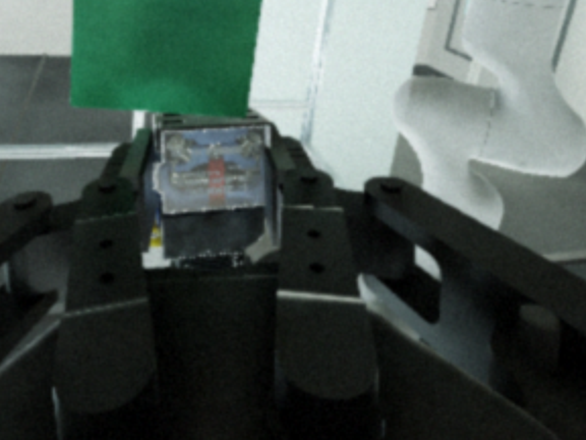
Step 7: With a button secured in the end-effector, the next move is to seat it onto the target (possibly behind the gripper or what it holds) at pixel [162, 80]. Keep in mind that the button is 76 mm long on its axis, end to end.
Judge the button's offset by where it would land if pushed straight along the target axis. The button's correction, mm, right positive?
-15.8 mm

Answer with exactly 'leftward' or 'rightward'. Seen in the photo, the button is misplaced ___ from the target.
rightward

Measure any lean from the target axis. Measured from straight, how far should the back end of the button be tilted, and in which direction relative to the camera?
14°, away from the camera

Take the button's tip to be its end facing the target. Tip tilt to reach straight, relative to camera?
14° toward the camera.

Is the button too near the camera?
Yes

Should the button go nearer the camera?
No

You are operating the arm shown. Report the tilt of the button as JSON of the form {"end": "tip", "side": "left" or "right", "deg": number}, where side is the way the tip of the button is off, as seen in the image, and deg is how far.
{"end": "tip", "side": "left", "deg": 7}

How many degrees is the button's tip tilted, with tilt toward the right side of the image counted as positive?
-7°
